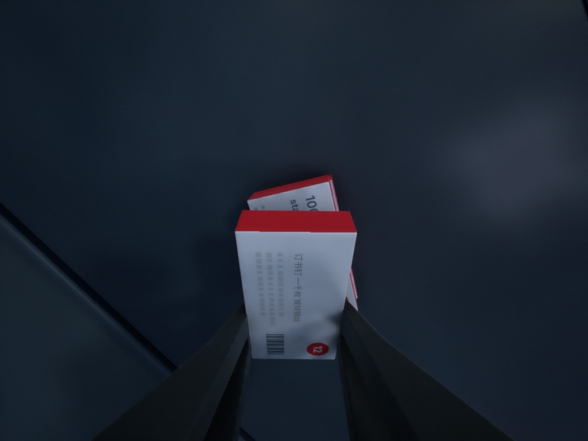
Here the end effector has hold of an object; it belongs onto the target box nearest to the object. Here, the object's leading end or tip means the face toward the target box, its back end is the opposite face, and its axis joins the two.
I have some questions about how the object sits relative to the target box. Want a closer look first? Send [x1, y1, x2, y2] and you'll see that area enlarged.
[180, 150, 470, 440]
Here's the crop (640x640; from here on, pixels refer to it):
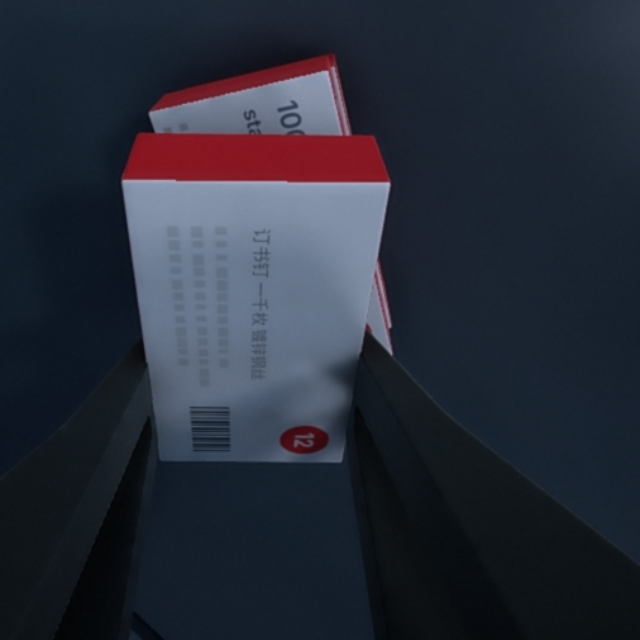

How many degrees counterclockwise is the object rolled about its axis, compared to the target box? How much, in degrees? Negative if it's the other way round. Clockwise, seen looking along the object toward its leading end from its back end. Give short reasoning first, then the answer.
Across its leading end, its midline runs from (154,290) to (351,292)
Matched to the target box, that would run from (161,310) to (350,272)
So it's rolled about 17° clockwise
Answer: -17

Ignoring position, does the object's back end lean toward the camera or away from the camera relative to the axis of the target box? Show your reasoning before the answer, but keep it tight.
If it were straight, the object would be seen about 36° from end-on
It's seen about 46° from end-on
Its back end leans 46 - 36 = 10° away from the camera, so its leading end points toward the camera
Answer: away

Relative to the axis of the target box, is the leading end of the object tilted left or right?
left

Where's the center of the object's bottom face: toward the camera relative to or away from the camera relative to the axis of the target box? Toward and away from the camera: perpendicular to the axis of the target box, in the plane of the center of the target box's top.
away

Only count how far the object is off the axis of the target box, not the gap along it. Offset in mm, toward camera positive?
-1.2 mm
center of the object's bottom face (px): (253,291)
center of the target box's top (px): (278,243)
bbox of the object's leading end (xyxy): [136, 131, 374, 404]
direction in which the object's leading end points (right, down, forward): [0.00, -0.53, 0.85]

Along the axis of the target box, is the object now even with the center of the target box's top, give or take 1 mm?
no
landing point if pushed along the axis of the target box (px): (262,245)
